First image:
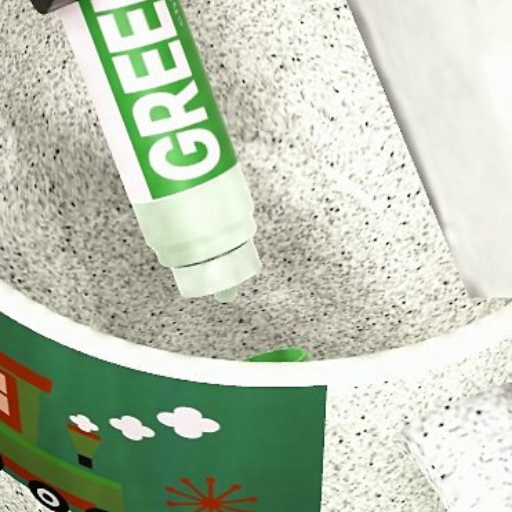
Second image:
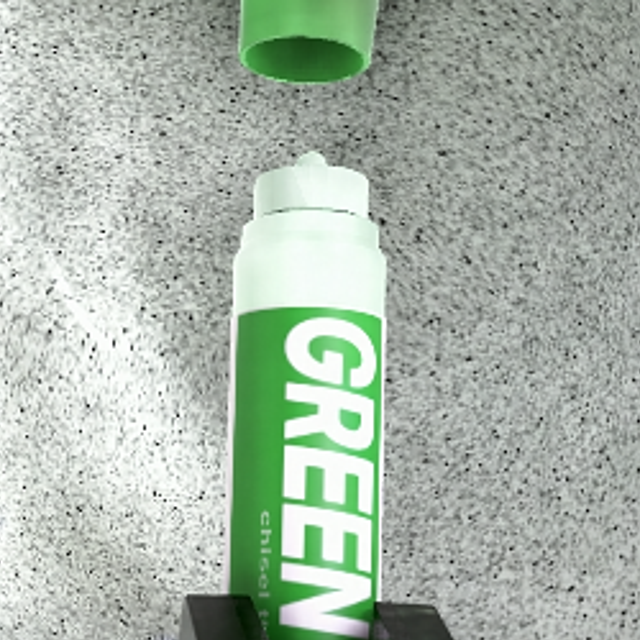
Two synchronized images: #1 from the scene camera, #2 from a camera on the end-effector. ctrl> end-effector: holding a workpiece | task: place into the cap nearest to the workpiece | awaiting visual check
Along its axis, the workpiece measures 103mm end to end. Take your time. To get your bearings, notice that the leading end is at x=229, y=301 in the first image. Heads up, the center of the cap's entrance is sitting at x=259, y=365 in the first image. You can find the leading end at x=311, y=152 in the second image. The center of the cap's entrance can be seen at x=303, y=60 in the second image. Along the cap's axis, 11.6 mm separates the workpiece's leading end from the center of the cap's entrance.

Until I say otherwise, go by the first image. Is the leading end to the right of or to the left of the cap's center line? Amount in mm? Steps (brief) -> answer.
Leading end at x=229, y=301, cap at x=259, y=365
Gap along the axis ≈ 11.6 mm
Pushed straight in, it lands at x=251, y=370
Its miss has a component of 9.3 px left
Scale that way ≈ 6.36 px/mm
Offset = 9.3 / 6.36 = 1.5 mm
Final answer: 1.5 mm left
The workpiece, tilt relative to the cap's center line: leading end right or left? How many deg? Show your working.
Leading end at x=229, y=301
30 mm back along its center line: x=163, y=125
If it were straight, that would be at x=172, y=120
The difference has a component of 9.4 px left
At about 6.49 px/mm, that's 9.4 / 6.49 = 1.4 mm
Its tail end leans asin(1.4 / 30) = 3° that way, so its leading end points right
Final answer: 3° right
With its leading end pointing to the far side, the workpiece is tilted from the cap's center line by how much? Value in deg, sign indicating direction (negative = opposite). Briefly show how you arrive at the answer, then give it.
Leading end at x=229, y=301
30 mm back along its center line: x=163, y=125
If it were straight, that would be at x=172, y=120
The difference has a component of 1.1 px to the near side
At about 0.94 px/mm, that's 1.1 / 0.94 = 1.2 mm
Its tail end leans asin(1.2 / 30) = 2° that way, so its leading end points to the far side
Final answer: 2
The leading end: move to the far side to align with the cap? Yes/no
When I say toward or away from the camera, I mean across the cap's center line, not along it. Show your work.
The first image: leading end at x=229, y=301, cap at x=259, y=365
The second image: leading end at x=311, y=152, cap at x=303, y=60
Let g be the gap along the axis, d the offset away from the first image's camera, and s the offset to the right in the first image
s ≈ -1.5 mm
In the first image it looks 11.0 mm out along the axis: 0.97 g + 0.23 d = 11.0
In the second image it looks 1.9 mm across the axis (right is positive): -0.54 d - 0.84 s = 1.9
Solving: g = 11.6 mm, d = -1.2 mm
Final answer: yes
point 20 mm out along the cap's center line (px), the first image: x=222, y=246
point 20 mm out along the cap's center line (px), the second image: x=289, y=220
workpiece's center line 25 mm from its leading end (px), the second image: x=306, y=356
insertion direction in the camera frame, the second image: [0.11, -0.99, 0.11]
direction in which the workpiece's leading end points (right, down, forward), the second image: [0.05, -0.99, 0.12]
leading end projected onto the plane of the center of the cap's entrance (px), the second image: x=319, y=60
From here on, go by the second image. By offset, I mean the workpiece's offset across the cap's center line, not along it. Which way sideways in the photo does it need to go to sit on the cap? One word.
left
